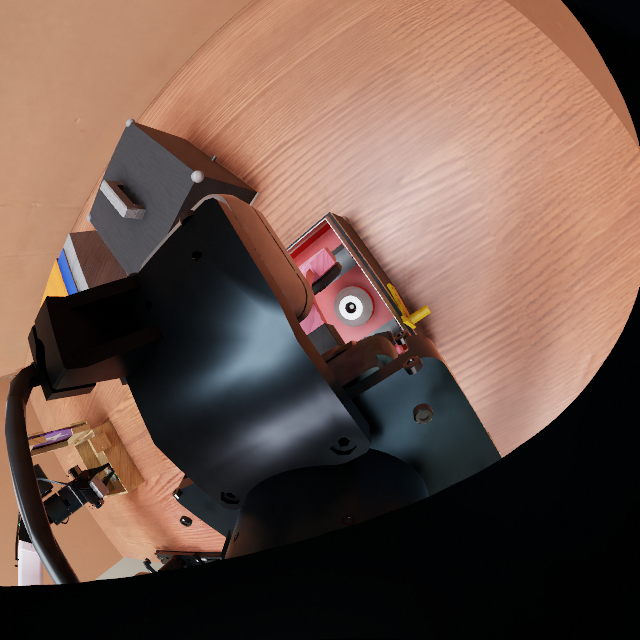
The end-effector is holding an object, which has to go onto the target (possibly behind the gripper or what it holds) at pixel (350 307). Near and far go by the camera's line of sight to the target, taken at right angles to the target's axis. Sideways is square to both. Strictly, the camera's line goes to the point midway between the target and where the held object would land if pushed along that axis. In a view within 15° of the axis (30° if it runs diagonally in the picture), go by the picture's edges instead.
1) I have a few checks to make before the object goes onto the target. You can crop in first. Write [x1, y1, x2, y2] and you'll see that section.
[260, 230, 460, 430]
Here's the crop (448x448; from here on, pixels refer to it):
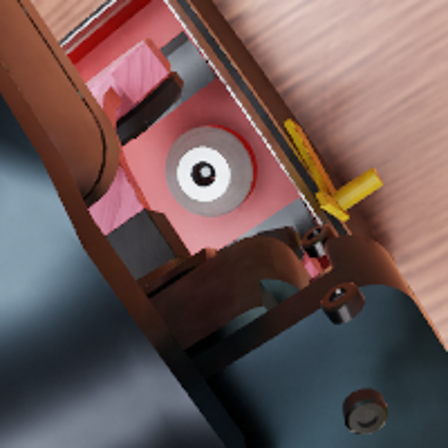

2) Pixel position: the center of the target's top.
(203, 174)

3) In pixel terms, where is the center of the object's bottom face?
(192, 179)

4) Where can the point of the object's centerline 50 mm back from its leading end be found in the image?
(189, 226)

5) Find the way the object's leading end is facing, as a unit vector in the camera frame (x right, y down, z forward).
[0.10, -0.32, 0.94]

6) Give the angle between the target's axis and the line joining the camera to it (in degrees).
18 deg

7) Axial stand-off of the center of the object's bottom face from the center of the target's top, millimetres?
Unclear at this size: about 12 to 42 mm. A closer look would help.

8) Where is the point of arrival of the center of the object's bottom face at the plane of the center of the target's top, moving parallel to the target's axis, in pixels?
(204, 173)

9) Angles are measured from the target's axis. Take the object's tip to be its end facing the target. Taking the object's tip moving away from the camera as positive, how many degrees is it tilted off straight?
10°

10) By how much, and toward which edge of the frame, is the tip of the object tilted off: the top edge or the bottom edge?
15° toward the top edge

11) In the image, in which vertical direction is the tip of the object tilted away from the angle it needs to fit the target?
Up

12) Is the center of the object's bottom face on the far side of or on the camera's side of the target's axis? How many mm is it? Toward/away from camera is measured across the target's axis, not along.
Camera's side, 0.4 mm
